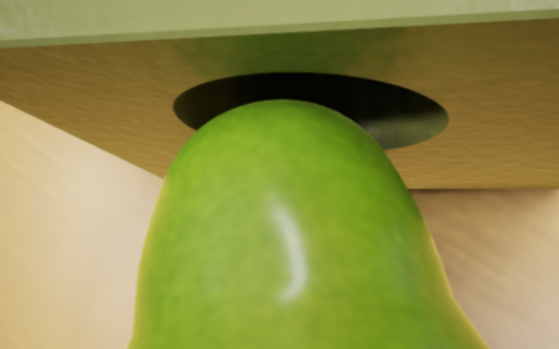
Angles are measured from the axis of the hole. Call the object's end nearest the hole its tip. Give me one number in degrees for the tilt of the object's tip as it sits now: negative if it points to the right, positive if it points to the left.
+10°

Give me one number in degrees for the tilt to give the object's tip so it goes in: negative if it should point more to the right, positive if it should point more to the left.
-10°

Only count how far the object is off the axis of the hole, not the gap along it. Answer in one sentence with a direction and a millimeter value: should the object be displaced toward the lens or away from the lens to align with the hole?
It should be displaced 5.0 mm away from the lens.

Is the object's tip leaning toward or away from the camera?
It's leaning away from the camera.

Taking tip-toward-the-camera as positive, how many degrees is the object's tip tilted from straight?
-7 degrees

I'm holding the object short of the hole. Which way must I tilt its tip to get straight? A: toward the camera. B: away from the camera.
A

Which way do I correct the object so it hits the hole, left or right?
right

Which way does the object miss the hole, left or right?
left
